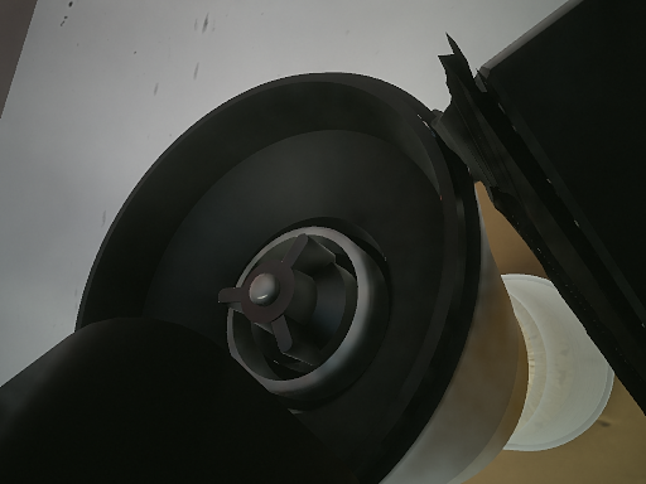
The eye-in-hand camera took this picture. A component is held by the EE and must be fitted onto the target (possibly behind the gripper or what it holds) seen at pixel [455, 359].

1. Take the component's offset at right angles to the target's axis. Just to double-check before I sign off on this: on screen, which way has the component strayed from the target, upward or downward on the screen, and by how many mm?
Downward, 1.4 mm
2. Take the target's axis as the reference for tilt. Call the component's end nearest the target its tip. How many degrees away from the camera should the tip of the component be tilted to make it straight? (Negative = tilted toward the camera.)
3.4°
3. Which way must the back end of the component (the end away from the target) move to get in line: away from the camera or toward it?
Toward it
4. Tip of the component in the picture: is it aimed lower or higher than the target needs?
lower
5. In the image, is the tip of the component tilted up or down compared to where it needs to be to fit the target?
down
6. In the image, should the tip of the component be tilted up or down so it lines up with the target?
up
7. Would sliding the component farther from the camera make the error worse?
Yes
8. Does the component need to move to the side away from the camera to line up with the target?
No
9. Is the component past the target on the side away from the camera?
Yes
